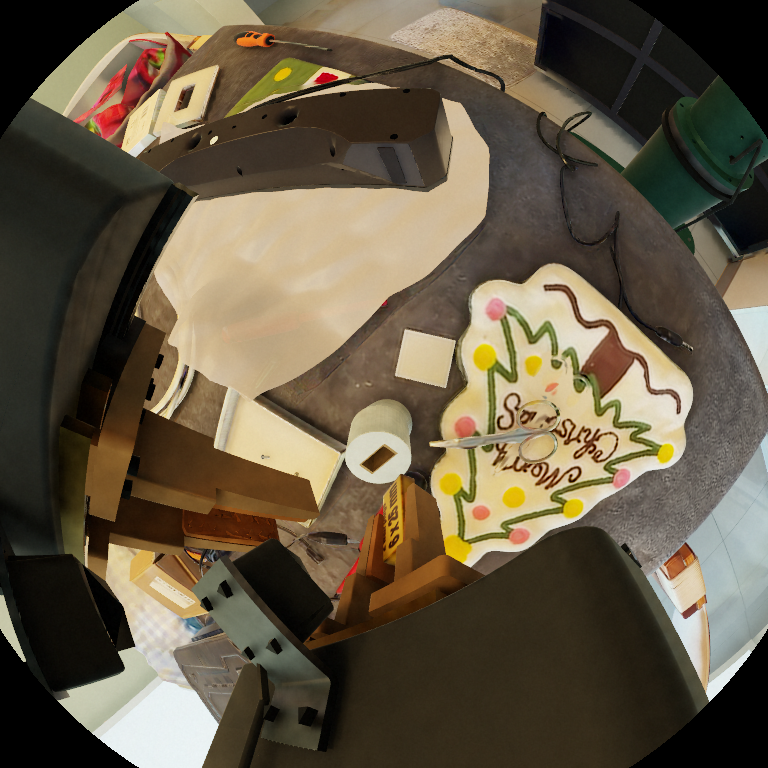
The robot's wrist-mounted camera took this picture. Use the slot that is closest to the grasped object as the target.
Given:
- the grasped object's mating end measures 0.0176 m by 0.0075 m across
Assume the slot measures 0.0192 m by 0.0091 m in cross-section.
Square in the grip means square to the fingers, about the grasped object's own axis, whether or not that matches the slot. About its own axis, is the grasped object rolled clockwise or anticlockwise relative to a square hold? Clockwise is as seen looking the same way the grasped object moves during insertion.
Anticlockwise

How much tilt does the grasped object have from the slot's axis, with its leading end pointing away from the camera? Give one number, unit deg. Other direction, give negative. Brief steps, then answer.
Leading end at (398, 486)
30 mm back along its center line: (399, 534)
If it were straight, that would be at (399, 533)
The difference has a component of 0.3 px further from the camera
At about 1.49 px/mm, that's 0.3 / 1.49 = 0.2 mm
Its rear end leans asin(0.2 / 30) = 0° that way
So: 0

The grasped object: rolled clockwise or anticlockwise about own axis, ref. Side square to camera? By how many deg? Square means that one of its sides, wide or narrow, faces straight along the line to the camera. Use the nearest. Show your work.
Across its leading end, its midline runs from (391, 483) to (404, 488)
Square to the camera, that would run from (390, 486) to (405, 486)
So it's rolled about 31° clockwise
So: 31° clockwise

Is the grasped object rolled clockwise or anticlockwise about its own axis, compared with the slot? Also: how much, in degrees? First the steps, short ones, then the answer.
Across its leading end, its midline runs from (391, 483) to (404, 488)
Matched to the slot, that would run from (392, 482) to (403, 490)
So it's rolled about 14° anticlockwise
So: 14° anticlockwise

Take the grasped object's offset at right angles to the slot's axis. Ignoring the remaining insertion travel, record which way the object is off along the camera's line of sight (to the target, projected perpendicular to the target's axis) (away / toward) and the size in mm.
Toward, 8.4 mm

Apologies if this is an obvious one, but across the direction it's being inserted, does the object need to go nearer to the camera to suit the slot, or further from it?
further

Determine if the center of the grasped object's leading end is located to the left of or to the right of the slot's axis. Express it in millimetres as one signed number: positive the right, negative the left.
+10.8
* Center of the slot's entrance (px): (378, 459)
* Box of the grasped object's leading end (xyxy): [382, 471, 414, 499]
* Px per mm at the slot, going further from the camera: 1.4
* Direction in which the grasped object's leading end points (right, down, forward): [0.02, -0.40, 0.91]
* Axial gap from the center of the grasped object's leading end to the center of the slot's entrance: 32.7 mm
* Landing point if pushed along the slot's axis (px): (396, 447)
